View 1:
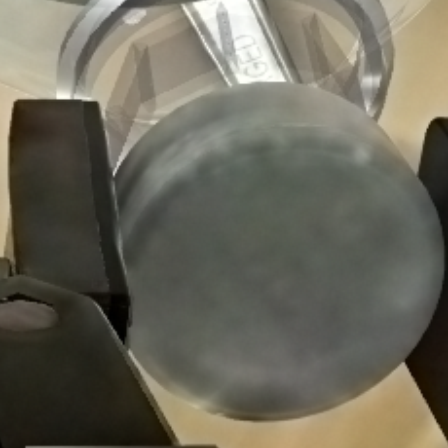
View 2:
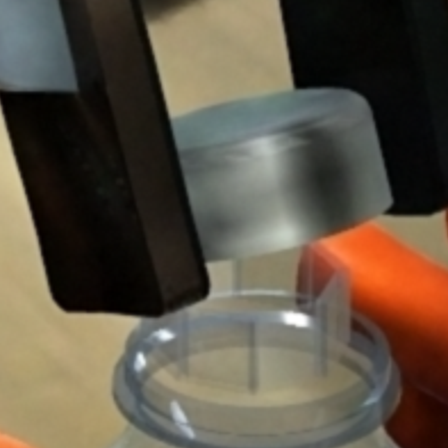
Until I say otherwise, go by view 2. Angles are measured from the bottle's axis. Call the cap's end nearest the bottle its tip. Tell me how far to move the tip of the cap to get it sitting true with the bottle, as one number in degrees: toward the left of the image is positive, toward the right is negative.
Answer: 13°

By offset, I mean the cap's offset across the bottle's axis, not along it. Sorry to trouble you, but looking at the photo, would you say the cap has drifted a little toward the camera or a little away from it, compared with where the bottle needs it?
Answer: toward

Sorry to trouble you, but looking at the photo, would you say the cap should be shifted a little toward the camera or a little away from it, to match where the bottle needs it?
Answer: away

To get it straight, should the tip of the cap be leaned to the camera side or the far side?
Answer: Lean it 15° to the far side.

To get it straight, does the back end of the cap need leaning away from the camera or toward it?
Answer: Toward the camera

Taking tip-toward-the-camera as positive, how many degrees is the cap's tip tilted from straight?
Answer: 15 degrees

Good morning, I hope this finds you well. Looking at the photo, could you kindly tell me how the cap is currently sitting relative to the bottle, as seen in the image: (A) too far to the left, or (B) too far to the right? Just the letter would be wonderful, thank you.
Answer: B

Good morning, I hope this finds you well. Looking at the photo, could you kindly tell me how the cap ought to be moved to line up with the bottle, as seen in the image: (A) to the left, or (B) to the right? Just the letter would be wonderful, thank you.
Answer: A

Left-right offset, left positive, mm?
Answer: -2 mm
